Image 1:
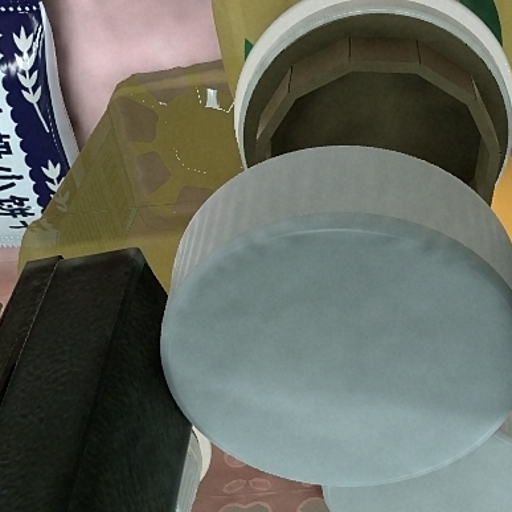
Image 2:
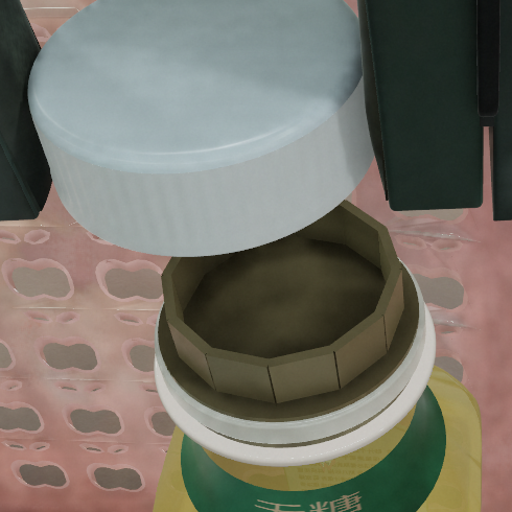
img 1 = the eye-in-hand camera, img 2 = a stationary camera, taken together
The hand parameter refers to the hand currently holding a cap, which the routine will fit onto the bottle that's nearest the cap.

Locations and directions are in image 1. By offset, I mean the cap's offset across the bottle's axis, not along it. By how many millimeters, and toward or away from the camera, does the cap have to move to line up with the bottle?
2.2 mm toward the camera.
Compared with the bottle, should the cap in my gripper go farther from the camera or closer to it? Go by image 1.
It should go closer to the camera.
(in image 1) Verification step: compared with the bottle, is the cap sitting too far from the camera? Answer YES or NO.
YES
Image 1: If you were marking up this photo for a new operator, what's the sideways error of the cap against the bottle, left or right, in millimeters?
Left, 3.9 mm
